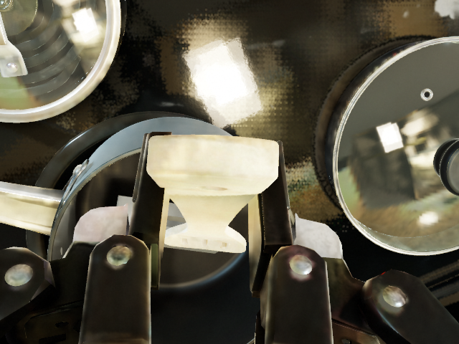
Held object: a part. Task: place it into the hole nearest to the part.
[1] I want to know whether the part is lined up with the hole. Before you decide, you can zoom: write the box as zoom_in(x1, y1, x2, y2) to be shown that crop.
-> zoom_in(120, 104, 360, 344)
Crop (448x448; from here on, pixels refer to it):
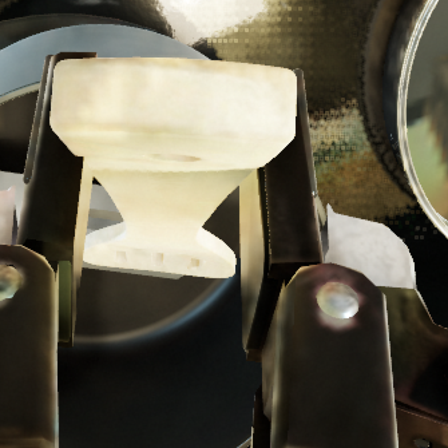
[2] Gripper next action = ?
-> Swing the part's tail end 9° to the right and 3° toward the top of the picture, pivoting on its leading end. Move the part 20 mm to the left and 18 mm toward the top of the picture. Then guide it straight in.
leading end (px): (156,264)
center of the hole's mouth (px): (108,221)
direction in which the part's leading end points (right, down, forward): [-0.06, 0.21, 0.98]
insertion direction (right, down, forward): [-0.21, 0.26, 0.94]
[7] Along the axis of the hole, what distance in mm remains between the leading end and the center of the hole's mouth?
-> Can't tell exactly from nearly end-on: about 0 to 24 mm. A side view would help.
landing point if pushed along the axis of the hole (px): (155,265)
